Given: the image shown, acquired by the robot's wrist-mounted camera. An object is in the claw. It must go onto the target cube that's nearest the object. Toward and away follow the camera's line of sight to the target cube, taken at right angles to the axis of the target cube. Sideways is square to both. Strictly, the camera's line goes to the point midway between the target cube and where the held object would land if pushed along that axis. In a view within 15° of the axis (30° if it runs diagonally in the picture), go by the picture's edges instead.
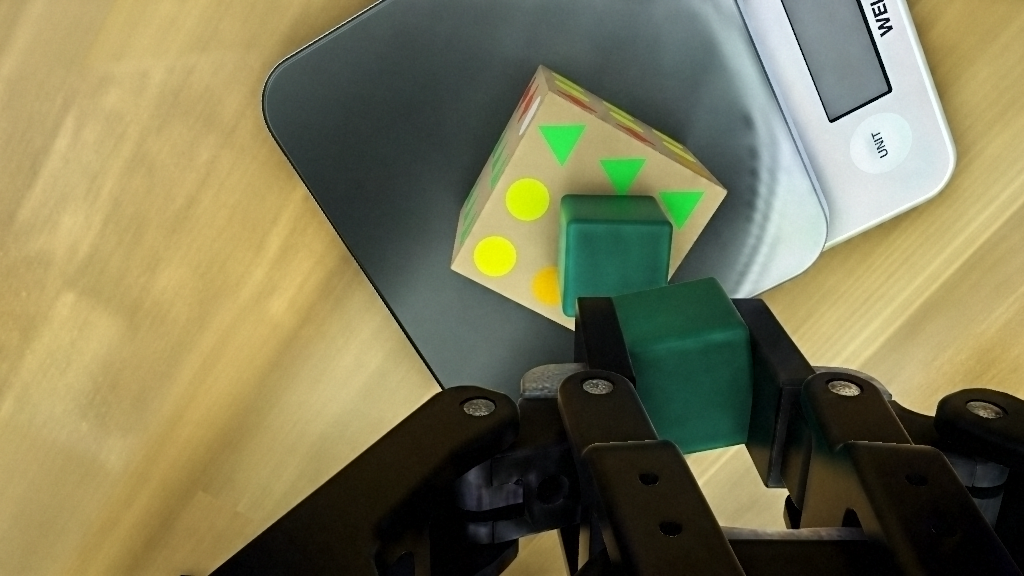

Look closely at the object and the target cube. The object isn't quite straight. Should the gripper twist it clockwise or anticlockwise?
clockwise
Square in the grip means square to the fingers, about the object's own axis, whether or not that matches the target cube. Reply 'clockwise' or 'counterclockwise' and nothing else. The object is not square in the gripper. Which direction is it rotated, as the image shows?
counterclockwise
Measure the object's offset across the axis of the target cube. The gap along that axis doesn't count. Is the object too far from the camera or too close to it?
Too far from the camera, by 7.0 mm.
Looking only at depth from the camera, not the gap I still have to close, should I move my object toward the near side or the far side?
Toward the near side.
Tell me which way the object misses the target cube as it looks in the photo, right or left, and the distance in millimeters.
Right, 4.6 millimeters
